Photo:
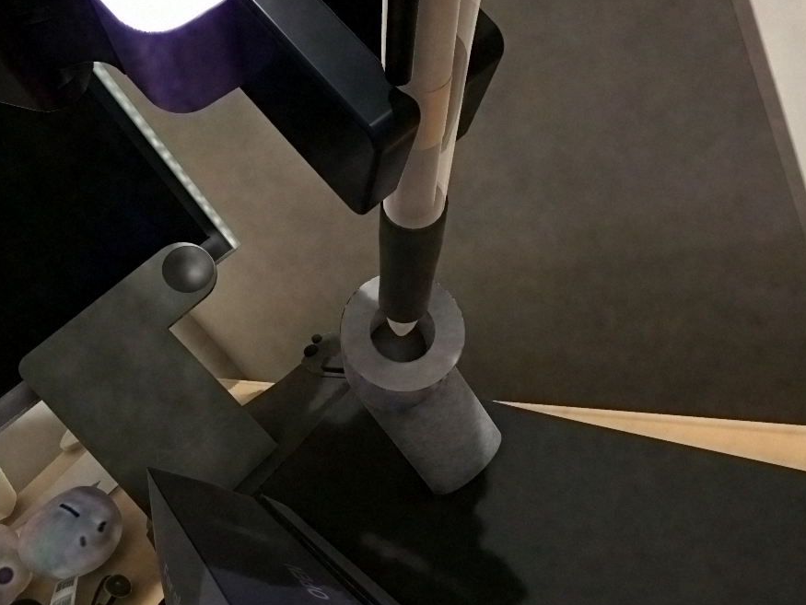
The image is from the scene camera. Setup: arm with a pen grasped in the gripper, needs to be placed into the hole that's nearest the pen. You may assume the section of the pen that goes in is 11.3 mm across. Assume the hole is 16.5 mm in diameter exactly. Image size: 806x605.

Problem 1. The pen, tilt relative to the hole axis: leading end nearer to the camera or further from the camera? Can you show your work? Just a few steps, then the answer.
If it were straight, the pen would be seen about 15° from end-on
It's seen about 21° from end-on
Its rear end leans 21 - 15 = 6° further from the camera, so its leading end points nearer to the camera
Answer: Nearer

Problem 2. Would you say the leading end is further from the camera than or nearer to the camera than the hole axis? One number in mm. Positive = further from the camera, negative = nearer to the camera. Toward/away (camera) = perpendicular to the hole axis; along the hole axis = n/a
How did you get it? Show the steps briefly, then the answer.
Leading end at (401, 329), hole at (402, 330)
Gap along the axis ≈ 2.3 mm
Pushed straight in, it lands at (400, 331)
Its miss has a component of 1.6 px nearer to the camera
Scale that way ≈ 3.82 px/mm
Offset = 1.6 / 3.82 = 0.4 mm
Answer: -0.4

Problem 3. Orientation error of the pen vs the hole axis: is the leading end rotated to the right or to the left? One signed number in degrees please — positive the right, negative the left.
+4
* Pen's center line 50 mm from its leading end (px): (409, 220)
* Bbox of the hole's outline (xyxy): [369, 299, 435, 362]
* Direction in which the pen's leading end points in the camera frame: [0.06, 0.33, 0.94]
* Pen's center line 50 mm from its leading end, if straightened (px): (424, 251)
